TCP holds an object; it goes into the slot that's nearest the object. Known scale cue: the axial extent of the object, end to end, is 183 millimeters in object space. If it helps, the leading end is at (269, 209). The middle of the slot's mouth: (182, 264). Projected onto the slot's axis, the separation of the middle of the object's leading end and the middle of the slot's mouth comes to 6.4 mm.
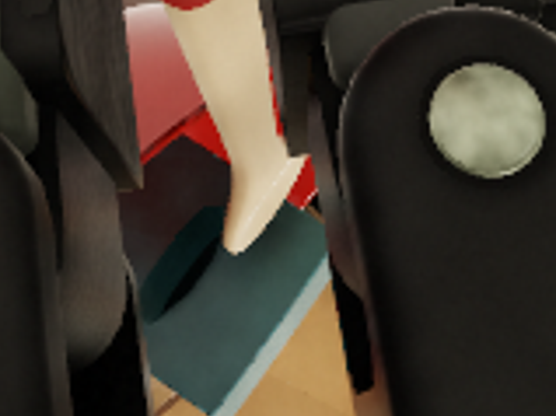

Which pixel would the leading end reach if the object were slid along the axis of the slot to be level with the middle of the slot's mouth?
(271, 215)
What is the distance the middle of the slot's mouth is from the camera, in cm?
20.5 cm
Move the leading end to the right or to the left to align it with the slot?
Left
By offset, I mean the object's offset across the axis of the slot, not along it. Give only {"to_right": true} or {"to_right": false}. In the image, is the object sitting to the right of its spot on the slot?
{"to_right": true}
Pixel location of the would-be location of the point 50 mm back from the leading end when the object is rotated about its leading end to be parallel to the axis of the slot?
(253, 143)
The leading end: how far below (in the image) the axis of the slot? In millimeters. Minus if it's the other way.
-11.6
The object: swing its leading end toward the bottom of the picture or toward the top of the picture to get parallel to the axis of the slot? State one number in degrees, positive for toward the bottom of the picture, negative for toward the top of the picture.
1
